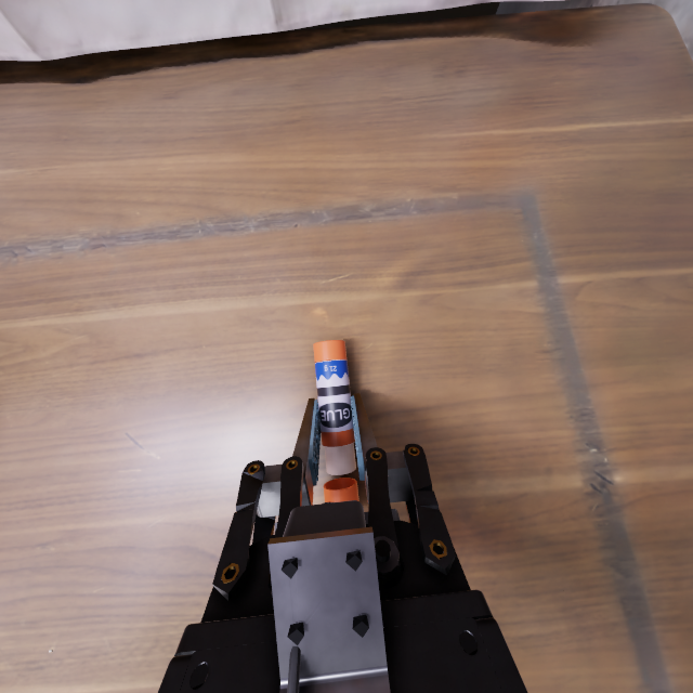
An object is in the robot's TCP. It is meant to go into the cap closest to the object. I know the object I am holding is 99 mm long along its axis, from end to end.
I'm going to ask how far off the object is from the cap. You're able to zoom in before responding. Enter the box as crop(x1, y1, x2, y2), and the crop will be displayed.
crop(250, 360, 410, 520)
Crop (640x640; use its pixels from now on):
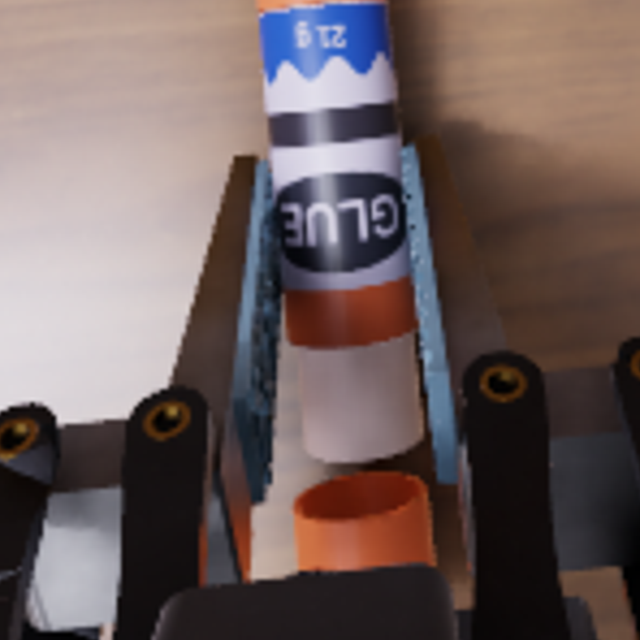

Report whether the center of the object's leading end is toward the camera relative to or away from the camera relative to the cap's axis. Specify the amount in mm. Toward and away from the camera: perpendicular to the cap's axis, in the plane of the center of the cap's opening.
Can't tell exactly from this view: somewhere between 7.0 mm toward and 3.0 mm away. I'd look again from closer, or from another side.

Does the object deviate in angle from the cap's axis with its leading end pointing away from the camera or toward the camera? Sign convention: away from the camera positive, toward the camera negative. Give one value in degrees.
+3.4

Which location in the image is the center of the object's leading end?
(364,438)

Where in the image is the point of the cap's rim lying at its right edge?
(420,487)

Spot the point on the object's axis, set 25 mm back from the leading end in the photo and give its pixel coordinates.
(351,304)

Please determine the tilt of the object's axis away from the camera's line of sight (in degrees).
71.5°

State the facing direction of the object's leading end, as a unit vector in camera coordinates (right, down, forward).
[0.10, 0.99, -0.13]

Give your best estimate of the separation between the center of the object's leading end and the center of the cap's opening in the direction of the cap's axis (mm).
10.3 mm

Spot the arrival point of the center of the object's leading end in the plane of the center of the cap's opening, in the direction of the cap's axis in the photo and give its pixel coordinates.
(370,497)
